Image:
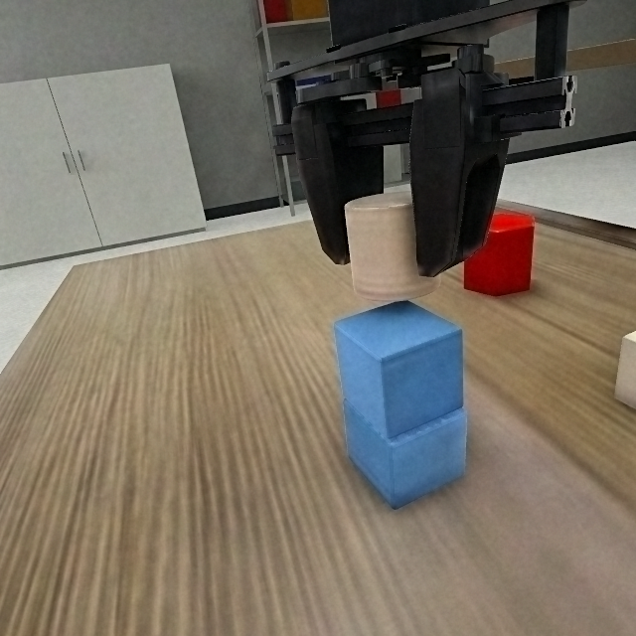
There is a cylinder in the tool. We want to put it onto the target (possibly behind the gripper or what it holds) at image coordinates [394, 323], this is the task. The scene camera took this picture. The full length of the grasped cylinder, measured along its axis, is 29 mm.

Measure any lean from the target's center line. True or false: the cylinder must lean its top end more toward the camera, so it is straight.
True
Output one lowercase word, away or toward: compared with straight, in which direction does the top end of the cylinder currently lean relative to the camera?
away
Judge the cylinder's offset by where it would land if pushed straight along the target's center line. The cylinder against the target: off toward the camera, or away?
away
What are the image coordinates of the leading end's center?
[396, 287]
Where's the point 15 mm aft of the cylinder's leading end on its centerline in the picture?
[393, 243]
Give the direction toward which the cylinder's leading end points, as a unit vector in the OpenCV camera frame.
[0.14, 0.92, 0.37]
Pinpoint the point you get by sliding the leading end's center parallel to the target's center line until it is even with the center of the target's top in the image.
[397, 297]
